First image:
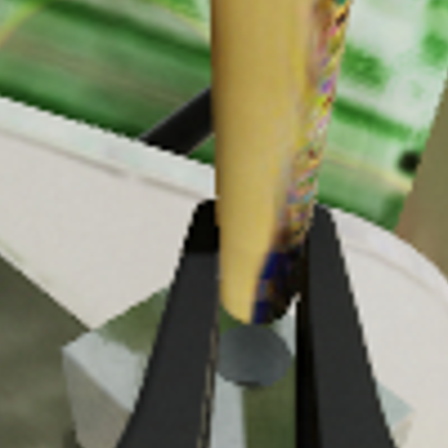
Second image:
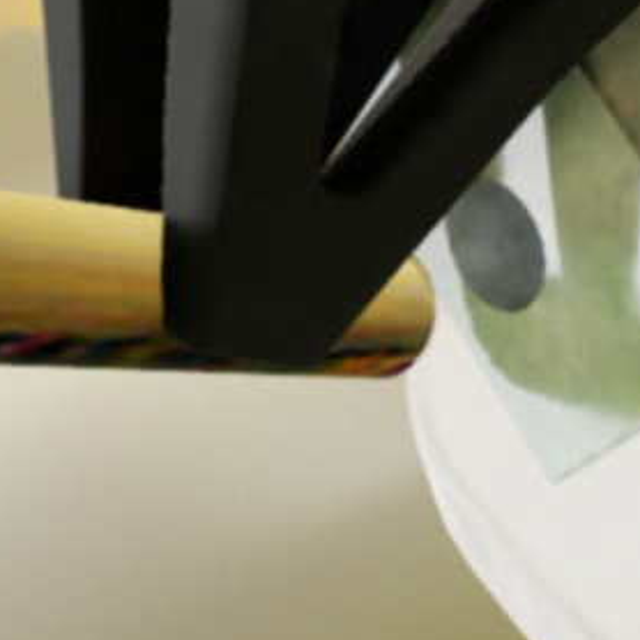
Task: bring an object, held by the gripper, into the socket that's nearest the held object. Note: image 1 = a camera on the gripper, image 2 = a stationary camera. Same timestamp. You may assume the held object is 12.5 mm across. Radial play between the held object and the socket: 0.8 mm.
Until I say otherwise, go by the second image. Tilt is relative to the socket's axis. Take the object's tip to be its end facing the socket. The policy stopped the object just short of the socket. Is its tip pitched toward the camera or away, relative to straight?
Its tip is pitched away from the camera.
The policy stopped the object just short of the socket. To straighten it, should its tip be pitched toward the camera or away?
Its tip should be pitched toward the camera.
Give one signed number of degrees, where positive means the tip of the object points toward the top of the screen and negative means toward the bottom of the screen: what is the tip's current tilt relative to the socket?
-20
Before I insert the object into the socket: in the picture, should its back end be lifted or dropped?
Dropped
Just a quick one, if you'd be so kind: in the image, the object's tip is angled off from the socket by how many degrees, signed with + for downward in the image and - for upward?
+20°
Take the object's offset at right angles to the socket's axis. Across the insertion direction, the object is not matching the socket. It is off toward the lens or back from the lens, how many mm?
Back from the lens, 1.7 mm.
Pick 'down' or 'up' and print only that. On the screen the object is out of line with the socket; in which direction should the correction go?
up
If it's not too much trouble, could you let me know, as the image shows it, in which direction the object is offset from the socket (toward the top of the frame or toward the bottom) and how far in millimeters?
Toward the bottom of the frame, 2.2 mm
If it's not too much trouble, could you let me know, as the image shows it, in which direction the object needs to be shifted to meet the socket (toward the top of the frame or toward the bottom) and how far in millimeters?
Toward the top of the frame, 2.2 mm
